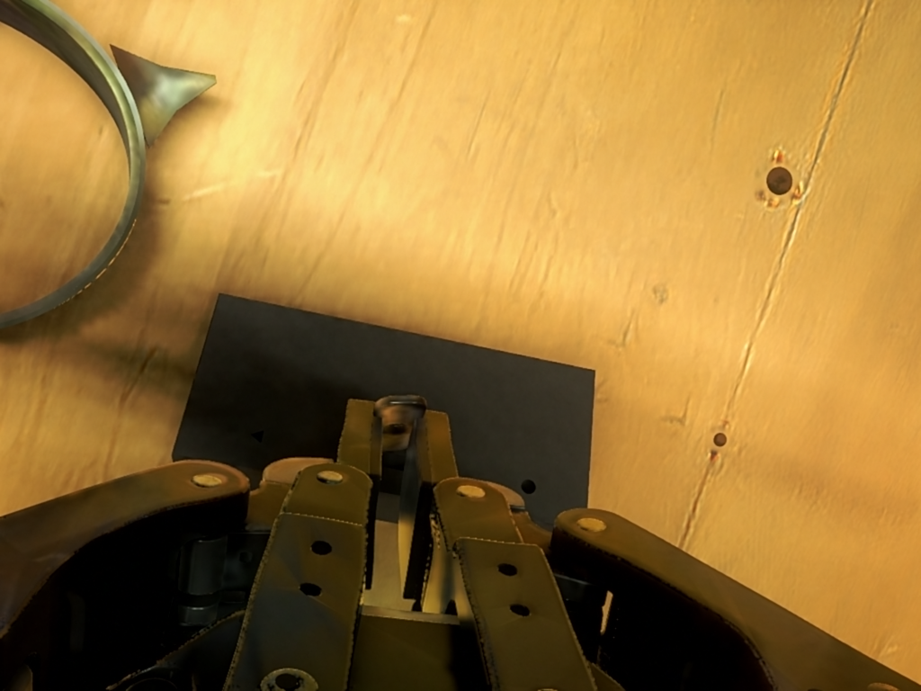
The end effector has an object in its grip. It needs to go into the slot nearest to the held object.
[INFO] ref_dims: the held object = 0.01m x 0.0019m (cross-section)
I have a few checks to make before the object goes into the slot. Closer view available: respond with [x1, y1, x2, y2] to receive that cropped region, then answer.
[320, 380, 450, 510]
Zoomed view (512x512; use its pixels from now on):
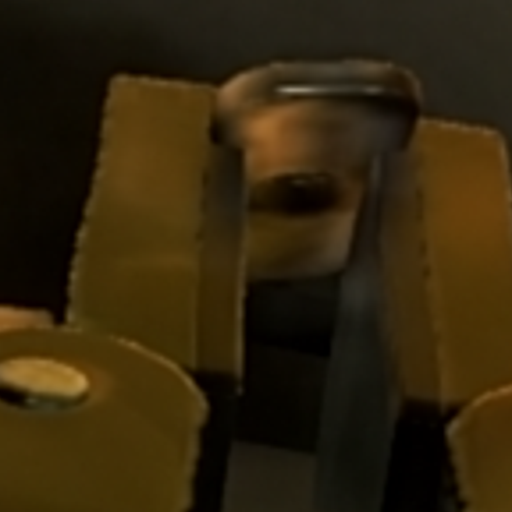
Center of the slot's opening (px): (299, 321)
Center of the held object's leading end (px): (266, 265)
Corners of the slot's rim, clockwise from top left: (201, 274), (405, 312), (396, 369), (191, 331)
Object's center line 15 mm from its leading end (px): (301, 161)
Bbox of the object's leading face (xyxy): [187, 246, 346, 285]
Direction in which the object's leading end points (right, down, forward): [-0.19, 0.45, 0.87]
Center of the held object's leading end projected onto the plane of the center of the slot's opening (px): (251, 307)
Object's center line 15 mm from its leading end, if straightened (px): (304, 162)
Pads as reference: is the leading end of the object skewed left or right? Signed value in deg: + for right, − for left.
-1
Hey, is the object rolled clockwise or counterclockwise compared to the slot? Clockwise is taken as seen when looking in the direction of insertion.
Counterclockwise
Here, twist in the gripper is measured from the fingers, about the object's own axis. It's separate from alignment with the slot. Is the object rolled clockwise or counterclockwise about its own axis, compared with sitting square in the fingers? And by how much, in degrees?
10° counterclockwise
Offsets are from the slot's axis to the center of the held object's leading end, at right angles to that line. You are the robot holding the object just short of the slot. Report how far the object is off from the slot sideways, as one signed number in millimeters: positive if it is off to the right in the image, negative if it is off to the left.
-3 mm
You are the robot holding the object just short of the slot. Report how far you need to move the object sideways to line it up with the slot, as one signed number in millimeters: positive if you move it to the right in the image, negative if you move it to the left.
+3 mm
